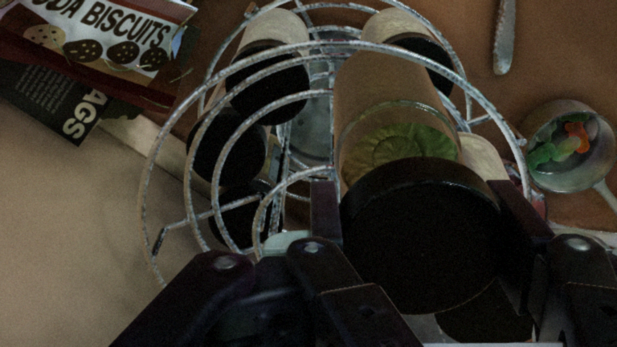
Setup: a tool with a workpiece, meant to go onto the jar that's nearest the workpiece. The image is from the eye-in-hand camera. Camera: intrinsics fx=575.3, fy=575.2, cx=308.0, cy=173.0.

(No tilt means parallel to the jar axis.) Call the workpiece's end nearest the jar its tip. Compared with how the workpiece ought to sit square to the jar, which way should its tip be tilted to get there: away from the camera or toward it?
Away from the camera
